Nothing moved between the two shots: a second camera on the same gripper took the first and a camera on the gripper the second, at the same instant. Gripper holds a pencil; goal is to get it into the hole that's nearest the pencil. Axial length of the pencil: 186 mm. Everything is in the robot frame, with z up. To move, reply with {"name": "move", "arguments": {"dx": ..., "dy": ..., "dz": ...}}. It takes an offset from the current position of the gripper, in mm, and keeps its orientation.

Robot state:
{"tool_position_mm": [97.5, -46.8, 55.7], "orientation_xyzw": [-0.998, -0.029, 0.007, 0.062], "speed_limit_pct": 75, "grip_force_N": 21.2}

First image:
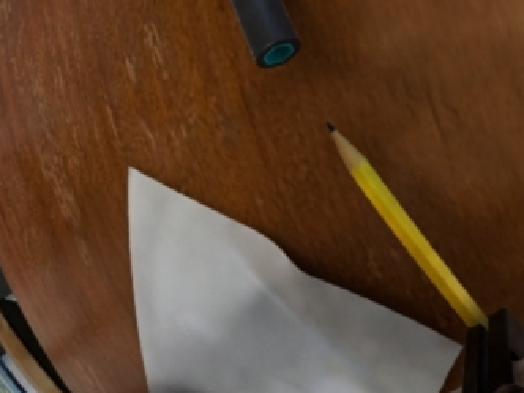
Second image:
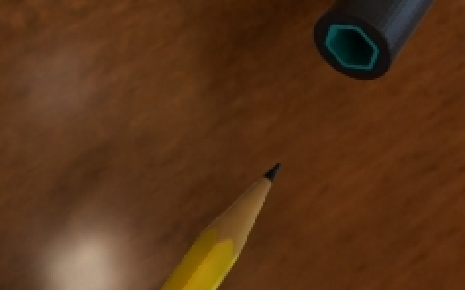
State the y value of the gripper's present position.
-46.8

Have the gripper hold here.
{"name": "move", "arguments": {"dx": 0.0, "dy": 0.0, "dz": 0.0}}
